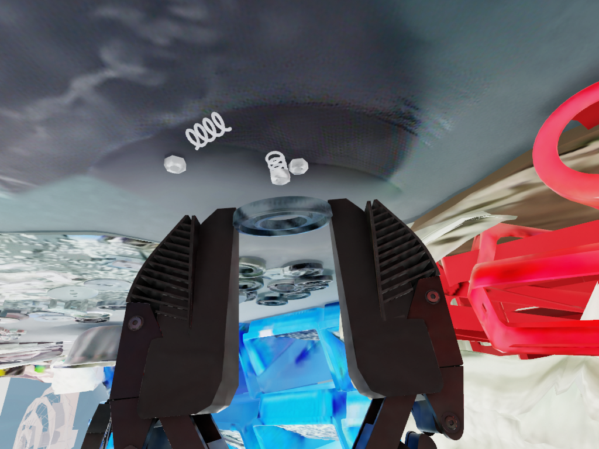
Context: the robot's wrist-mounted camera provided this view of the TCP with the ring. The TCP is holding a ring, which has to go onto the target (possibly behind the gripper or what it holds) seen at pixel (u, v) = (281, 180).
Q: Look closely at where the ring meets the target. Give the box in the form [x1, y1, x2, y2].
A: [210, 150, 350, 290]
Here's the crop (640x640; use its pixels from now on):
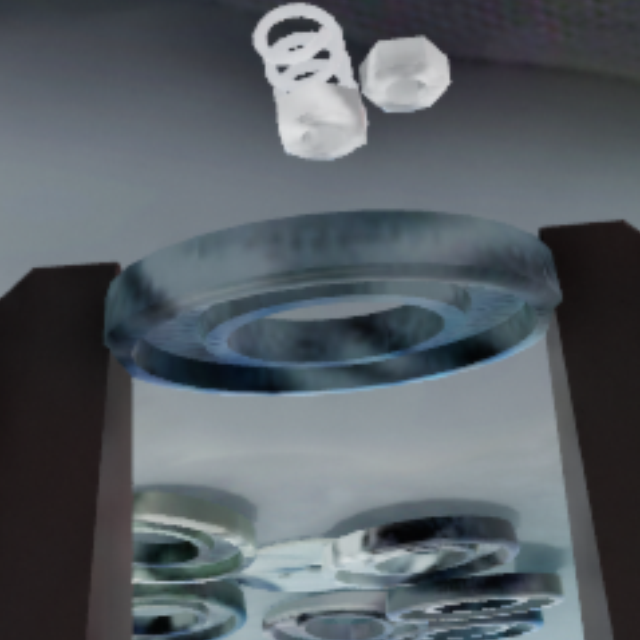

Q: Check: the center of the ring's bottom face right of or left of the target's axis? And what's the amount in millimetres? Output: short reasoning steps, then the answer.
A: Leading end at [332, 289], target at [325, 139]
Gap along the axis ≈ 17.2 mm
Pushed straight on, it lands at [321, 151]
Its miss has a component of 4.7 px left
Scale that way ≈ 9.09 px/mm
Offset = 4.7 / 9.09 = 0.5 mm
=> left, 0.5 mm

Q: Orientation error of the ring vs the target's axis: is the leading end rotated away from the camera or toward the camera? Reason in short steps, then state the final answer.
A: Leading end at [332, 289]
10 mm back along its center line: [340, 380]
If it were straight, that would be at [339, 375]
The difference has a component of 6.6 px away from the camera
At about 3.83 px/mm, that's 6.6 / 3.83 = 1.7 mm
Its tail end leans asin(1.7 / 10) = 10° that way, so its leading end points toward the camera
=> toward

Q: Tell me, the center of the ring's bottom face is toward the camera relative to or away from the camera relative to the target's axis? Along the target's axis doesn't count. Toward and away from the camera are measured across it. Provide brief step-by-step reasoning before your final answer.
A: Leading end at [332, 289], target at [325, 139]
Gap along the axis ≈ 17.2 mm
Pushed straight on, it lands at [321, 151]
Its miss has a component of 11.7 px away from the camera
Scale that way ≈ 4.97 px/mm
Offset = 11.7 / 4.97 = 2.4 mm
=> away
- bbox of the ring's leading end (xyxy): [107, 209, 553, 348]
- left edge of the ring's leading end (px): [107, 309]
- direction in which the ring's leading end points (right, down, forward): [-0.10, -0.96, 0.25]
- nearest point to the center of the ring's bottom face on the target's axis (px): [336, 278]
